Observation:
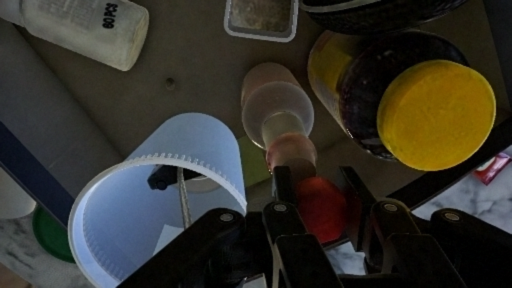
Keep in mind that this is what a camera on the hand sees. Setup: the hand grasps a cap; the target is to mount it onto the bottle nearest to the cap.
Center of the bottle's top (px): (297,175)
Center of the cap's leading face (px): (314,202)
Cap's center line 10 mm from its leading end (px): (318,212)
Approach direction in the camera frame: [-0.04, -0.37, 0.93]
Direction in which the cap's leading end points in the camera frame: [-0.03, -0.29, 0.96]
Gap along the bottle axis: 10 mm
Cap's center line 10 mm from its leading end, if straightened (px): (318,214)
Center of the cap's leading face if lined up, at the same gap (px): (301,186)

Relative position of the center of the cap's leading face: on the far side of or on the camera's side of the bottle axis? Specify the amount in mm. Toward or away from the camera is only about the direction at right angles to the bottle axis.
10 mm to the far side

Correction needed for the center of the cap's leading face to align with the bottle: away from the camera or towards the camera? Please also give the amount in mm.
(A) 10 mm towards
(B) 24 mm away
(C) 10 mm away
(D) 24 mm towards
A

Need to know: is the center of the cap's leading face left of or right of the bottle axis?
Right

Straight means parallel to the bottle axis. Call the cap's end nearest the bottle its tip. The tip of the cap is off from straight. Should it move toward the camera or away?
toward

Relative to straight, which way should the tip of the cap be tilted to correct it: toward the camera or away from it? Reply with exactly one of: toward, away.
toward
